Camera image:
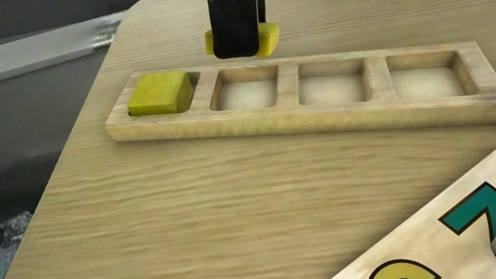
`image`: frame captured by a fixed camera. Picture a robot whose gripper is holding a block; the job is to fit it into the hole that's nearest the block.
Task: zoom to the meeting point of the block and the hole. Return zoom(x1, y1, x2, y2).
zoom(190, 0, 340, 150)
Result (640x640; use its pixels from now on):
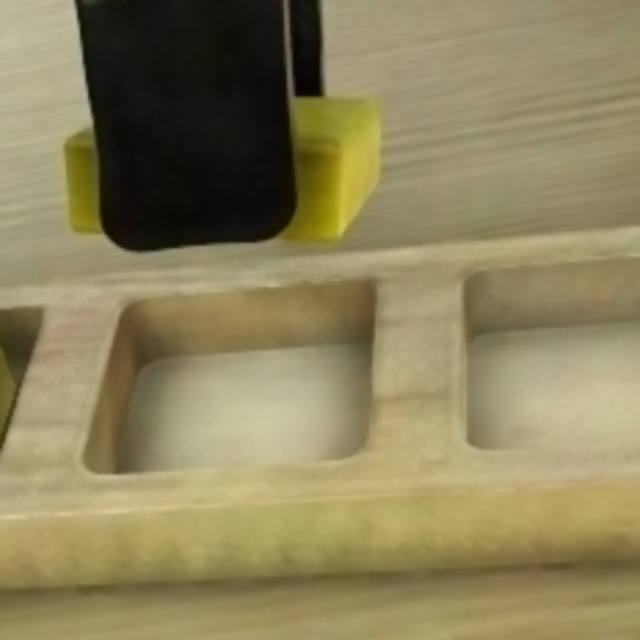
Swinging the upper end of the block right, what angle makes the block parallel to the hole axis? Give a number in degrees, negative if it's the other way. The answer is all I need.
-10.4
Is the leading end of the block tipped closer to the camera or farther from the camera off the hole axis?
closer
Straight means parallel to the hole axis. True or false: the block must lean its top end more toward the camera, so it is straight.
True
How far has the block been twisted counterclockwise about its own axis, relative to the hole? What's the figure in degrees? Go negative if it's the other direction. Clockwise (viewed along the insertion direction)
-5.6
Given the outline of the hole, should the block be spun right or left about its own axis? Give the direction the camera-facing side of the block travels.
right
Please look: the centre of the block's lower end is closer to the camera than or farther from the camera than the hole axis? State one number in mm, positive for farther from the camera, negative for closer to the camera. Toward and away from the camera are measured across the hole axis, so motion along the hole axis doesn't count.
-6.0
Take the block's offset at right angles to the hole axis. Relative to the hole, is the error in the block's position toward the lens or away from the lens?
Toward the lens
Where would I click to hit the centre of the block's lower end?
(233, 208)
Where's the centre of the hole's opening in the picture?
(234, 371)
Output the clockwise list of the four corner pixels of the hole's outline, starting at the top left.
(123, 296), (378, 276), (366, 459), (76, 475)
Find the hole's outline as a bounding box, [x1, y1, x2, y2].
[76, 276, 378, 475]
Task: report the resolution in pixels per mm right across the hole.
7.2
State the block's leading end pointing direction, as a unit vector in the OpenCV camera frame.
[0.02, 0.88, 0.47]
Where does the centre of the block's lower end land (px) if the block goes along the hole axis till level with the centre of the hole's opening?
(269, 391)
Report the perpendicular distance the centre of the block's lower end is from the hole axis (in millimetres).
7.3
